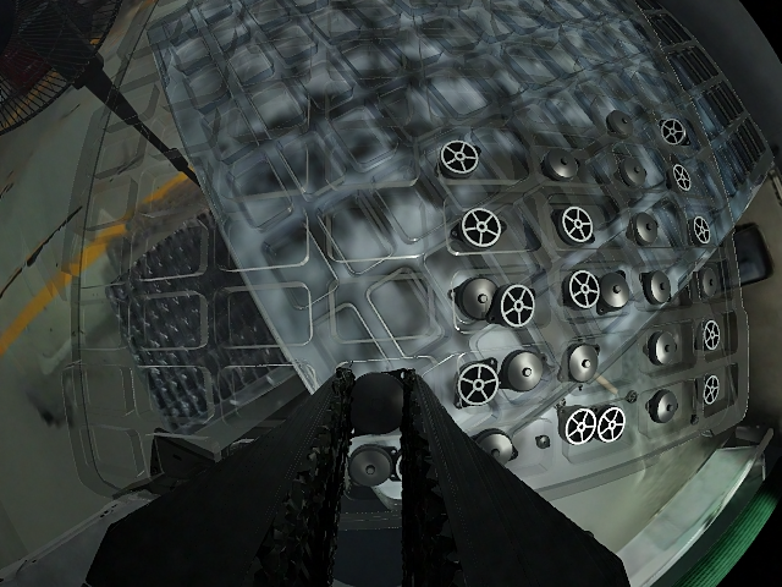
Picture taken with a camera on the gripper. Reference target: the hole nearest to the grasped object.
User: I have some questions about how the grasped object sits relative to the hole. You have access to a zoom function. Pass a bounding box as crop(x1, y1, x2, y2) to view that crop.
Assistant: crop(250, 260, 460, 470)
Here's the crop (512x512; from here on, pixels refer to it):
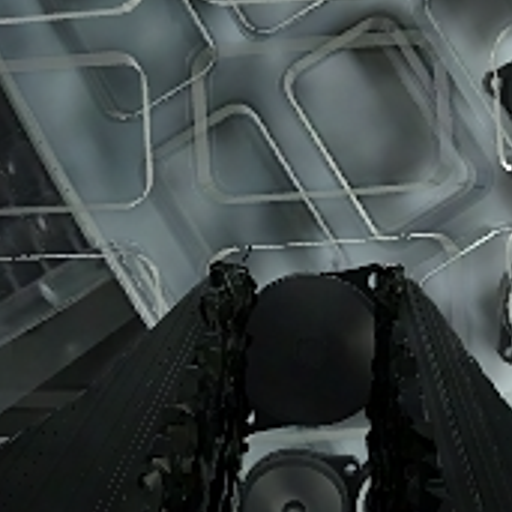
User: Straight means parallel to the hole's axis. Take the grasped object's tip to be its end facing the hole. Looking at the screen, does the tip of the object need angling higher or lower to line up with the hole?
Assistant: Higher
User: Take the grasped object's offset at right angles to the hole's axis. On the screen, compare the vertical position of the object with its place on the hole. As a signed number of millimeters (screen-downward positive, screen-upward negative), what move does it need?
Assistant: +2.0 mm
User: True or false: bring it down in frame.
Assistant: True
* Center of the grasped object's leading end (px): (311, 348)
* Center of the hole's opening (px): (337, 322)
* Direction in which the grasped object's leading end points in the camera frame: [-0.04, 0.26, 0.97]
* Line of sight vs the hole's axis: 10°
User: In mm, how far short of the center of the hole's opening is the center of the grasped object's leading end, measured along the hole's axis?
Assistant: Unclear from nearly end-on: roughly 28 to 43 mm. A side view would settle it.
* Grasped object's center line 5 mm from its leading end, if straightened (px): (311, 357)
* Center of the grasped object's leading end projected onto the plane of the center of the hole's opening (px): (313, 309)
